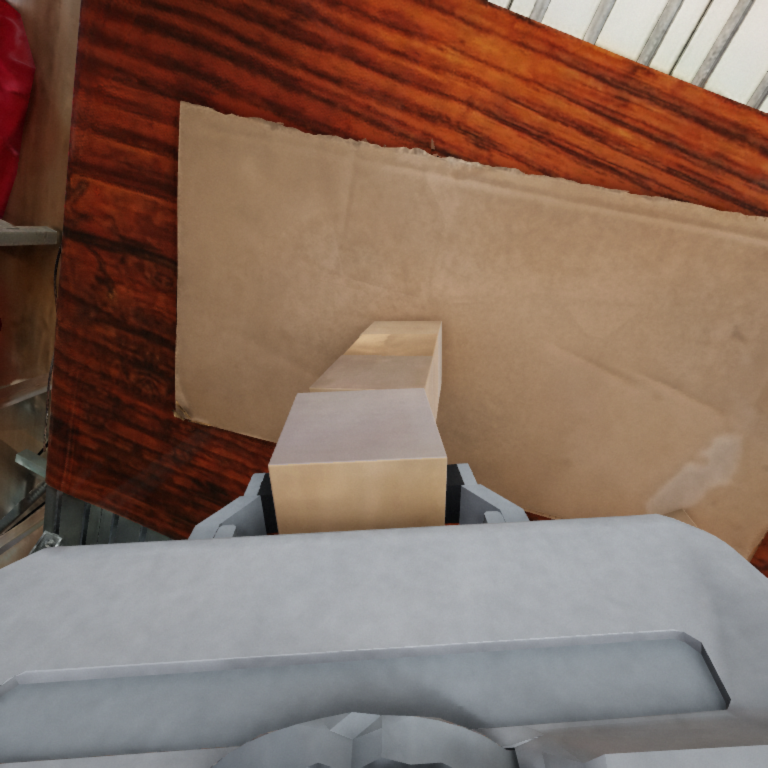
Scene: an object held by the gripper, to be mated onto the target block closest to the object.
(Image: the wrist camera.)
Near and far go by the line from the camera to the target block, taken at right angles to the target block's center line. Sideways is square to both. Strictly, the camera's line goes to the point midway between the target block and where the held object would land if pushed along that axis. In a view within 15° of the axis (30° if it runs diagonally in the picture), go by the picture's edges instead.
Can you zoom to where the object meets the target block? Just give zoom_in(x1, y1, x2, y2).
zoom_in(230, 320, 450, 540)
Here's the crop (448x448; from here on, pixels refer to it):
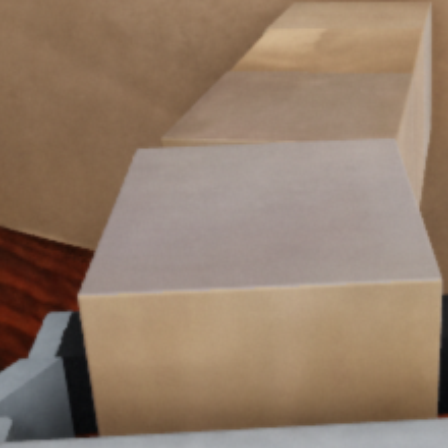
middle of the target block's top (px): (281, 254)
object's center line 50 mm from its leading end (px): (268, 400)
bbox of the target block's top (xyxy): [158, 137, 399, 367]
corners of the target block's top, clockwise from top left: (158, 137), (397, 142), (399, 367), (182, 351)
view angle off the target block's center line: 31°
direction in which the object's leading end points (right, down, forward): [-0.03, -0.38, 0.93]
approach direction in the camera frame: [0.18, -0.34, 0.92]
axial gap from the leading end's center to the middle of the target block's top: 9.2 mm
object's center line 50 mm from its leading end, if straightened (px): (211, 391)
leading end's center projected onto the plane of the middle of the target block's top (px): (280, 241)
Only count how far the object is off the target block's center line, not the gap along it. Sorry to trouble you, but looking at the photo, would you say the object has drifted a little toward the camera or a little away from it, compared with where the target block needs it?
toward
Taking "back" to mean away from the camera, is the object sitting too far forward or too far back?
too far forward
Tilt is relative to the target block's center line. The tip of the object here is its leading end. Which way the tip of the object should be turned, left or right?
It should be turned to the right.
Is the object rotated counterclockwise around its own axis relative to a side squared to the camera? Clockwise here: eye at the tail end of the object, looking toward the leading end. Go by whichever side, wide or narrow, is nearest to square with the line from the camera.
yes
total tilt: 12°
